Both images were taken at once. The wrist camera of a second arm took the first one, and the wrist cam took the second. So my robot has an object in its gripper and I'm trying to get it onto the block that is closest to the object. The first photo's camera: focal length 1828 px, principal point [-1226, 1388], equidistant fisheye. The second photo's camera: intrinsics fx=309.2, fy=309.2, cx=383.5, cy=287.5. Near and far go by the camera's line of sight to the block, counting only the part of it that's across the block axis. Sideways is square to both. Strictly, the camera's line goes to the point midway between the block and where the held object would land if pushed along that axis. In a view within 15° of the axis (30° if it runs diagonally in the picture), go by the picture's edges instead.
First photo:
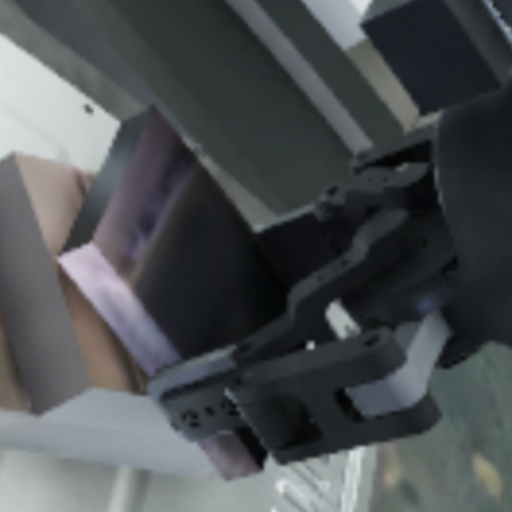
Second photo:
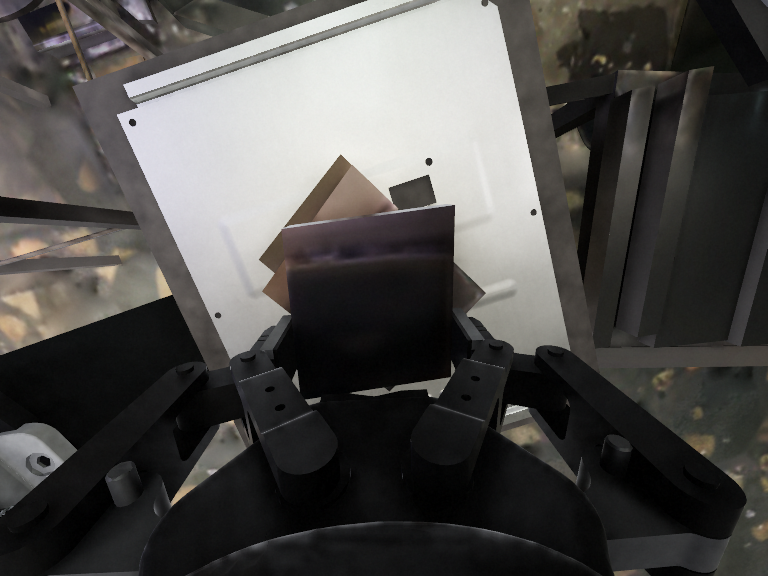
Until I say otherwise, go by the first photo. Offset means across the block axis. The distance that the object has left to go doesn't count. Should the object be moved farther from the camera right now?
No

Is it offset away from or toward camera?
Away

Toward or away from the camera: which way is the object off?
Away from the camera

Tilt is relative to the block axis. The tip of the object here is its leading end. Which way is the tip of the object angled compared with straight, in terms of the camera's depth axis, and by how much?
Toward the camera, 2°

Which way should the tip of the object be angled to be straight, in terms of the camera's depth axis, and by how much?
Away from the camera, 2°

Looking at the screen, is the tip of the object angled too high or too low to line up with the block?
Too high

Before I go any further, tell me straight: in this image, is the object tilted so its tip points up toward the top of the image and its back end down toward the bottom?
Yes

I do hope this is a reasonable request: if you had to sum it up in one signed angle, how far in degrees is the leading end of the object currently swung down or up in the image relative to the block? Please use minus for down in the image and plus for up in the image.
+5°

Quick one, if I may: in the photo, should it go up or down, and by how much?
Up, 4.8 mm
